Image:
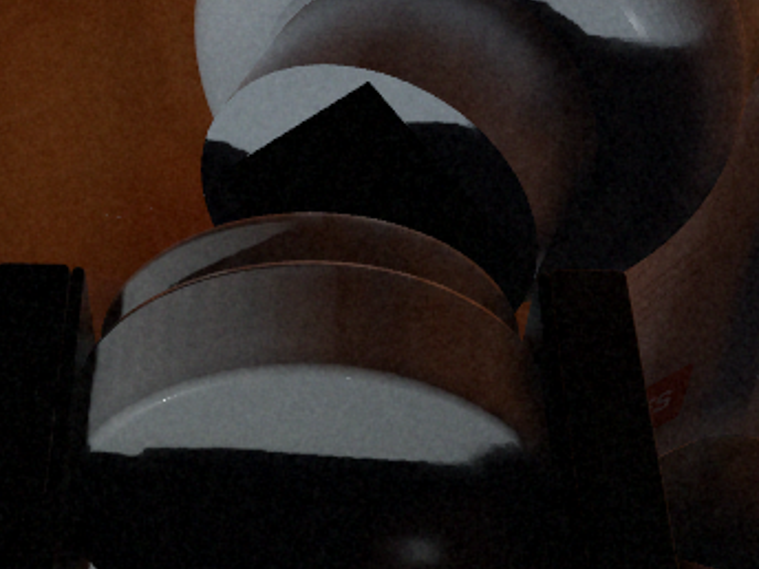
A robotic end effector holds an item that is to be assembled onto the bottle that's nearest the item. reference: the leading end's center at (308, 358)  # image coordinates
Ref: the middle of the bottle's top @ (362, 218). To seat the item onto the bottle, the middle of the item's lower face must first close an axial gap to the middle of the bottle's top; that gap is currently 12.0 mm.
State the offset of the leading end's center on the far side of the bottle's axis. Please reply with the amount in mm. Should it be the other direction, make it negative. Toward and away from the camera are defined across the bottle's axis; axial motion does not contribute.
6.2
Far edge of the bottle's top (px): (302, 322)
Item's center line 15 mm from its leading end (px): (308, 504)
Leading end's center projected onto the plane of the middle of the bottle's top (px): (358, 272)
